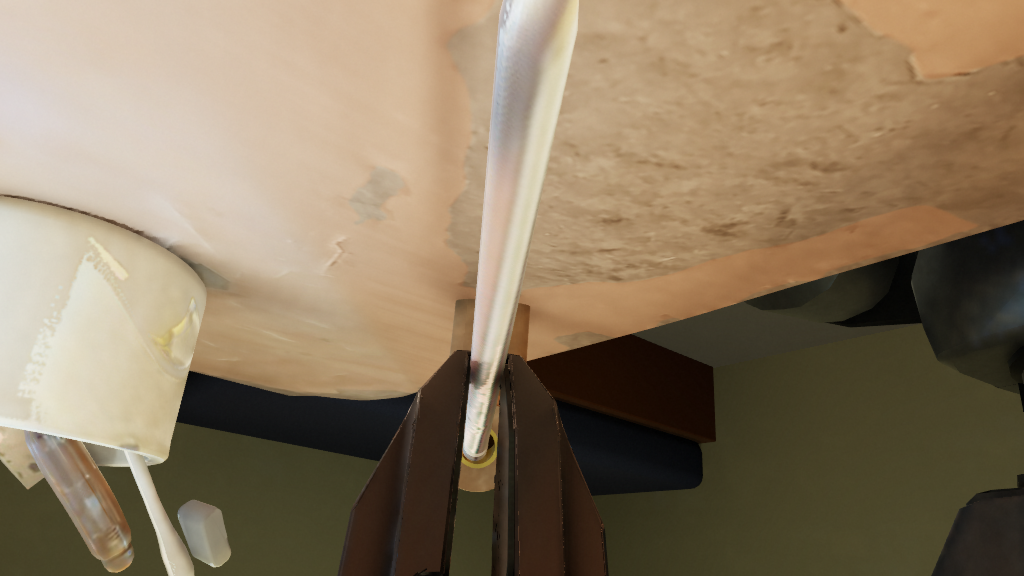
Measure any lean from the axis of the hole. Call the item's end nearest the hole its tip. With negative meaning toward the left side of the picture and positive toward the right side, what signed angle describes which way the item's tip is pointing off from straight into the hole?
-5°
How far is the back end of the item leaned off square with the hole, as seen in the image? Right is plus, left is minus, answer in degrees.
5°
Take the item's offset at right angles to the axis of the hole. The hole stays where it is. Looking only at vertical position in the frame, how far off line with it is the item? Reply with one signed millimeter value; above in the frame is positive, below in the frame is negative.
+1.5 mm
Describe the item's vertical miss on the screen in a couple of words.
Too far up
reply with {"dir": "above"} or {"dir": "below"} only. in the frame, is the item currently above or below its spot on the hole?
{"dir": "above"}
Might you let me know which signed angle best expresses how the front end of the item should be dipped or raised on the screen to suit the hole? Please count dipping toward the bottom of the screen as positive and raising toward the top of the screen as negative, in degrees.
-22°
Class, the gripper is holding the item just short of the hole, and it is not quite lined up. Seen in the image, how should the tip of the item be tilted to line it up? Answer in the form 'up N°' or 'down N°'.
up 22°
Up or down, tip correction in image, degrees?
Up 22°
